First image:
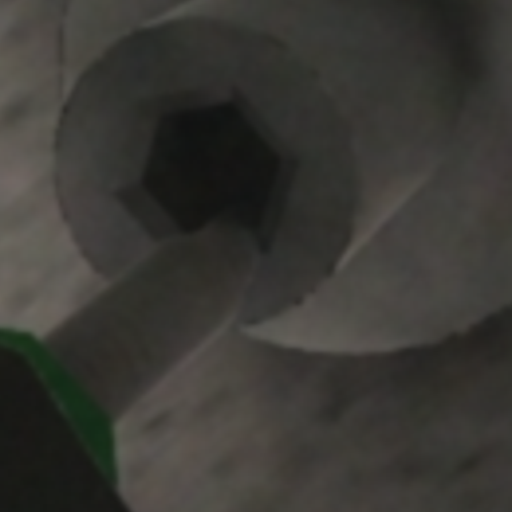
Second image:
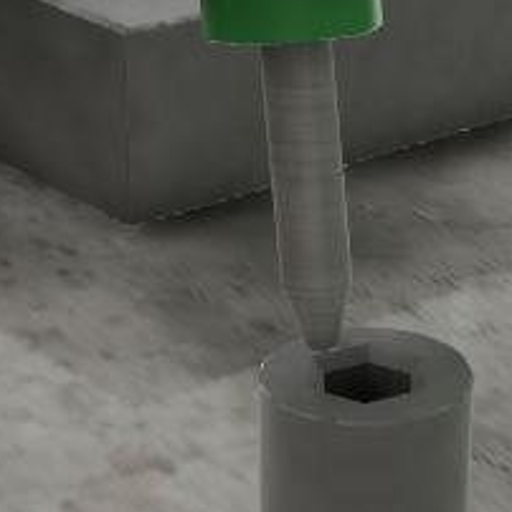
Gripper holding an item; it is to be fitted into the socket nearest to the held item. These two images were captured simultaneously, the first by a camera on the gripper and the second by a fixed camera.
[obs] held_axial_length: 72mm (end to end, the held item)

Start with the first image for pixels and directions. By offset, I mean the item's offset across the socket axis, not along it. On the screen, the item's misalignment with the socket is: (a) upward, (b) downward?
(b) downward

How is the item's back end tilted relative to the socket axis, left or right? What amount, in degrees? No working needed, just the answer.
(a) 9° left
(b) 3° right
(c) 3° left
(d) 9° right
a

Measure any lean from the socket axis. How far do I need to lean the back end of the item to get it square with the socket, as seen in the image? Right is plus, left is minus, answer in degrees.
9°

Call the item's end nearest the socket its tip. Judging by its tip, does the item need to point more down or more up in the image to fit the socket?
down

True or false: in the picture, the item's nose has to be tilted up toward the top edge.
False

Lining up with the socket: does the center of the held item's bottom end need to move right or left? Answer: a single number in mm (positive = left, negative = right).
+3.8

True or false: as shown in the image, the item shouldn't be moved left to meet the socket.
False
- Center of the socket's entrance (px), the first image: [204, 175]
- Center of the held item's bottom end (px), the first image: [239, 245]
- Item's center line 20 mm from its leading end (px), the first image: [96, 365]
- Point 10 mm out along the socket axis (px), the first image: [159, 209]
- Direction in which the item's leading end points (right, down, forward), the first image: [0.48, -0.35, 0.80]
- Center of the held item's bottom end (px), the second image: [323, 348]
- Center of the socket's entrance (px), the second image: [366, 372]
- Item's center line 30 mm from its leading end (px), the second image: [296, 54]
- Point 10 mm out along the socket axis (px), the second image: [368, 285]
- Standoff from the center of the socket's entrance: 4.2 mm
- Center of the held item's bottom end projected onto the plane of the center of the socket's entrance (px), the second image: [322, 384]
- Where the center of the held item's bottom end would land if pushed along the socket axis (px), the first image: [256, 230]
